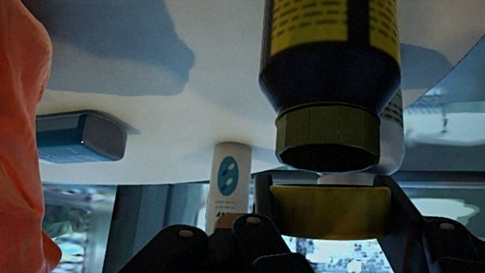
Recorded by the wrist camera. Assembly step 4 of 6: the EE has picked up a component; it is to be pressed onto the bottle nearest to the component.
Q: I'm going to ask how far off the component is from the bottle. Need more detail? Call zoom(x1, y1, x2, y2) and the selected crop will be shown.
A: zoom(240, 80, 420, 260)
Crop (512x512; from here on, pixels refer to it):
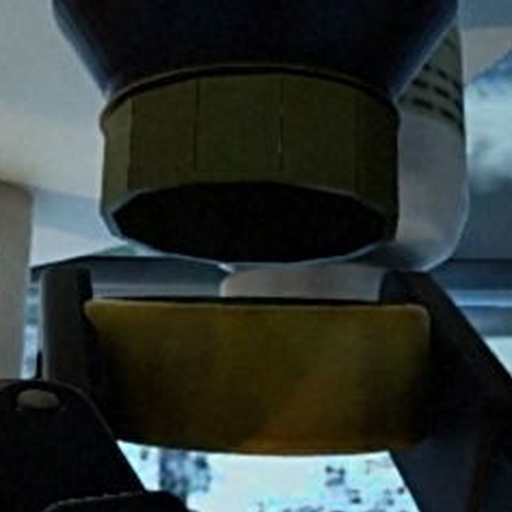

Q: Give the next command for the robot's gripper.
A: Swing the component's rear end 16° nearer to the camera, pivoting on its leading end. Move the component 3.5 mm nearer to the camera. Then guide it straight on.
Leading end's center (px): [250, 298]
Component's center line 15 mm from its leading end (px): [249, 421]
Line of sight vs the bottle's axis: 72°
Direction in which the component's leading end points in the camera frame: [0.02, -1.00, 0.08]
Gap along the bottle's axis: 8.1 mm
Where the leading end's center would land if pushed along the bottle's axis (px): [251, 236]
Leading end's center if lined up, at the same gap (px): [246, 291]
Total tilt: 16°
